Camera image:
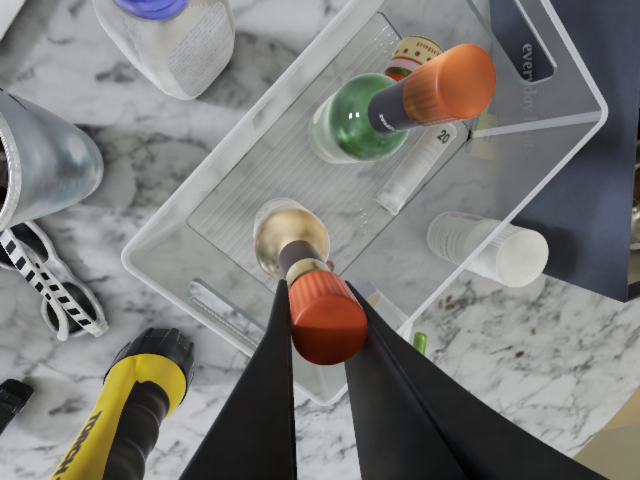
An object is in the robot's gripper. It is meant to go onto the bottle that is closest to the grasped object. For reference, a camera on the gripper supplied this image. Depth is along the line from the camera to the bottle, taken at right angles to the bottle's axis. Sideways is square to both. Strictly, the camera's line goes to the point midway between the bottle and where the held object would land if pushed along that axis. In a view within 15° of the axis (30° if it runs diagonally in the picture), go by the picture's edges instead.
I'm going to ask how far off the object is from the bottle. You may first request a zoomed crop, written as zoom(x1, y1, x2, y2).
zoom(250, 240, 380, 370)
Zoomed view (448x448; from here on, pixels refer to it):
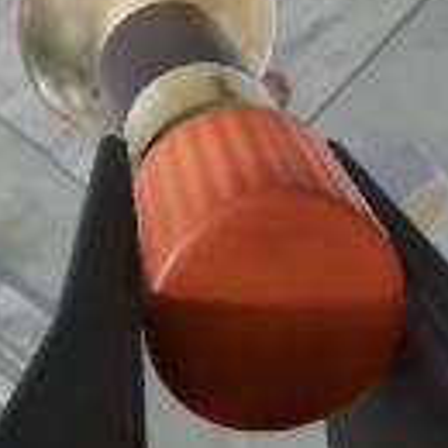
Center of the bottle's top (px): [222, 181]
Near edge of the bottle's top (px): [188, 106]
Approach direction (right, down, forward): [-0.19, -0.22, 0.96]
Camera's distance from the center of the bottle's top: 12.7 cm
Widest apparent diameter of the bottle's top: 174 px
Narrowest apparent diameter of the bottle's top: 158 px
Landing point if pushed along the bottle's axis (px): [215, 165]
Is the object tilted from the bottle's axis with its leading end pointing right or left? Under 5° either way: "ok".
ok
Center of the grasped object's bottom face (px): [236, 212]
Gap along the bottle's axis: 13.2 mm
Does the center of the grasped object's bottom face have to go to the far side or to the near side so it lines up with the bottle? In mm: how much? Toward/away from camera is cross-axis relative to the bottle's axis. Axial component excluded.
2.2 mm to the far side
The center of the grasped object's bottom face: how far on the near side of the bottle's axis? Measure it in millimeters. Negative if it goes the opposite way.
2.2
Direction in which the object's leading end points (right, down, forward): [-0.18, -0.22, 0.96]
